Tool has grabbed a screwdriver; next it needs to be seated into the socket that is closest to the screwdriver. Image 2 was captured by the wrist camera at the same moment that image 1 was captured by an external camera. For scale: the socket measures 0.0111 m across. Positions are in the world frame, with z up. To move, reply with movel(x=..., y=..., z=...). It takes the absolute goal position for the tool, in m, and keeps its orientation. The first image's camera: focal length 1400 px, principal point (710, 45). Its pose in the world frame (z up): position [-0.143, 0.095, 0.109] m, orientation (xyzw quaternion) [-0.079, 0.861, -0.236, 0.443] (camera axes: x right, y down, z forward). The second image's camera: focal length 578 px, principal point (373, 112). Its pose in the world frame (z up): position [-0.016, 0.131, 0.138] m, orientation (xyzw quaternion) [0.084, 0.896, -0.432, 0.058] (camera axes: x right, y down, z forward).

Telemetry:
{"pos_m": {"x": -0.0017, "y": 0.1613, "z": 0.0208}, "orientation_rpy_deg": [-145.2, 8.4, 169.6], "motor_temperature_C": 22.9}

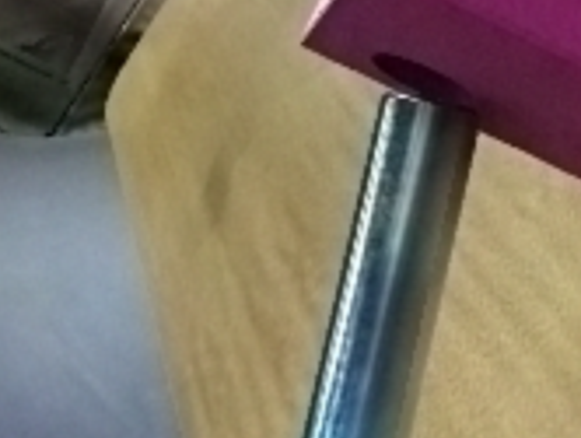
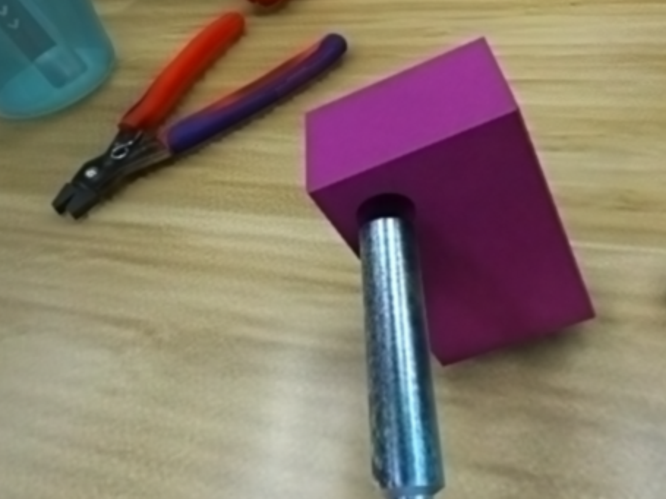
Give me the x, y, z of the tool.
{"x": -0.0017, "y": 0.1613, "z": 0.0208}
